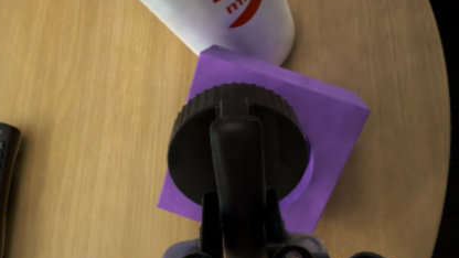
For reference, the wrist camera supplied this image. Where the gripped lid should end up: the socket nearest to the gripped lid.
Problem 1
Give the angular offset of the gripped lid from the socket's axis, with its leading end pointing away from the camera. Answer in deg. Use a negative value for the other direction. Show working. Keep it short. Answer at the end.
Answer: If it were straight, the gripped lid would be seen about 23° from end-on
It's seen about 36° from end-on
Its tail end leans 36 - 23 = 13° farther from the camera, so its leading end points closer to the camera
Final answer: -13

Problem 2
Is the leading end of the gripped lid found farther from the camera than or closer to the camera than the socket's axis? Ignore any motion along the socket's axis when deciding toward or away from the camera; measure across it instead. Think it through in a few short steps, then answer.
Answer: Leading end at [236, 139], socket at [254, 162]
Gap along the axis ≈ 19.2 mm
Pushed straight in, it lands at [240, 127]
Its miss has a component of 30.5 px closer to the camera
Scale that way ≈ 1.56 px/mm
Offset = 30.5 / 1.56 = 19.6 mm
Final answer: Closer

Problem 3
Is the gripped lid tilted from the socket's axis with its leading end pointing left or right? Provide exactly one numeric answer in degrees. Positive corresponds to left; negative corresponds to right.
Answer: 12
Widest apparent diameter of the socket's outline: 116 px
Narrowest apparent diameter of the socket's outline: 105 px
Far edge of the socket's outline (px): [241, 211]
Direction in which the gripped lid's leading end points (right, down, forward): [-0.04, -0.52, 0.85]
